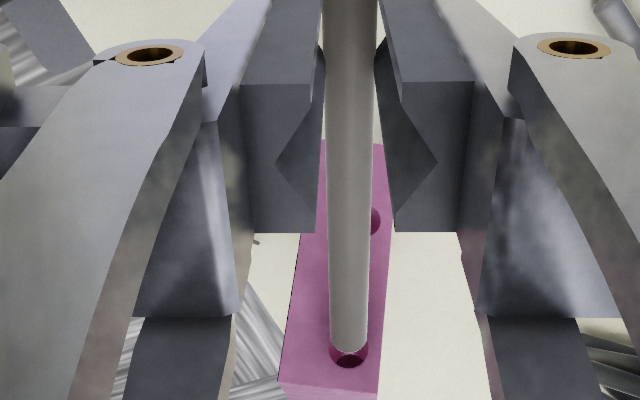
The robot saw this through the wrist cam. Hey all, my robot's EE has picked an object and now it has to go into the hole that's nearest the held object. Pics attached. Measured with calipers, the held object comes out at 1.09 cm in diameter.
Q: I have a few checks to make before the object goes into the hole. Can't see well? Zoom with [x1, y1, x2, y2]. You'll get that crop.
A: [220, 210, 390, 380]
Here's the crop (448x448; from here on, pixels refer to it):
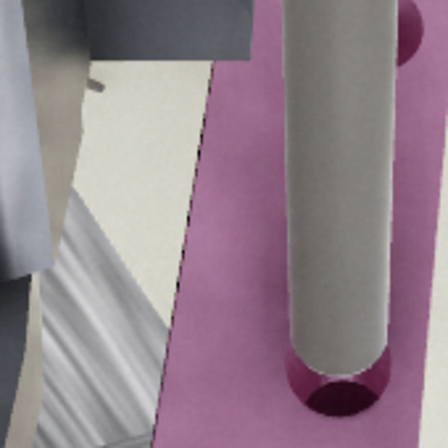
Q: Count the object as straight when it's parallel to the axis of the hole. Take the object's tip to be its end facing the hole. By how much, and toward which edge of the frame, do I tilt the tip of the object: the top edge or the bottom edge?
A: 26° toward the top edge
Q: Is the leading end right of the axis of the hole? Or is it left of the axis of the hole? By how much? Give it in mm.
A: 0 mm
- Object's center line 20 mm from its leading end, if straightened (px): [334, 298]
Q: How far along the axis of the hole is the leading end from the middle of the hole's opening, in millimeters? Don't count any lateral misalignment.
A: Can't tell exactly when looking along the axis: about 0 to 13 mm. A side view would settle it.
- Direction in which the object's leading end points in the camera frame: [0.03, 0.80, 0.61]
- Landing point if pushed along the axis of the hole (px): [339, 357]
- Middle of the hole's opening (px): [338, 363]
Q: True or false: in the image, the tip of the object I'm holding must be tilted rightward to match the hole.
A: True
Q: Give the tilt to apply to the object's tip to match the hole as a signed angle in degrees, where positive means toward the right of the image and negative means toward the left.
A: +2°
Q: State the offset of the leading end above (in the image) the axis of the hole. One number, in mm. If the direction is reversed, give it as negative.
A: 1
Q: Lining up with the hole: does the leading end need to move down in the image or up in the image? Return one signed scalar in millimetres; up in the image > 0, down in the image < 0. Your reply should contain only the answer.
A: -1
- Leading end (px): [338, 344]
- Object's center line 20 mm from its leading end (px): [338, 221]
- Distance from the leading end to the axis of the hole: 1 mm
